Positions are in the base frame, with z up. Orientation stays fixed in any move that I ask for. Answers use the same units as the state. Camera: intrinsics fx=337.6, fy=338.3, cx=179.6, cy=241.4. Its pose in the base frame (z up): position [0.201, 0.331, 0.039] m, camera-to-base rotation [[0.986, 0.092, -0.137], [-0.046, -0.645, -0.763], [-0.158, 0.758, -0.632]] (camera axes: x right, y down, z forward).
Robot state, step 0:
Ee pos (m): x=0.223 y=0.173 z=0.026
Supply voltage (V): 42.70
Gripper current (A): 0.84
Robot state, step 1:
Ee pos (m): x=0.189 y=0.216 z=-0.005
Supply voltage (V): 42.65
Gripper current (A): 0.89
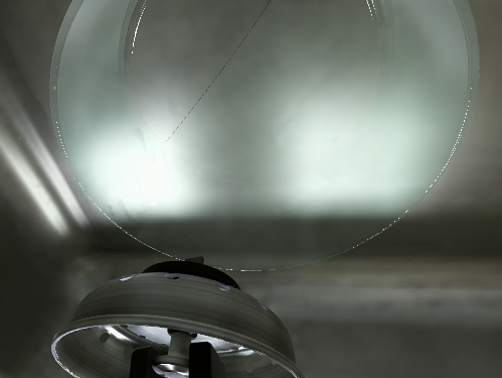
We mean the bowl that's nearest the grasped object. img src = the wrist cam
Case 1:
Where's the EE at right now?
x=0.189 y=0.216 z=-0.005
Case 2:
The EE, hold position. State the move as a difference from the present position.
x=0.000 y=0.000 z=0.000
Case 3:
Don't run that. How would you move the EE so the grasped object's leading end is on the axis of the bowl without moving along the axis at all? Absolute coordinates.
x=0.203 y=0.245 z=-0.005
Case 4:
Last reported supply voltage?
42.65 V
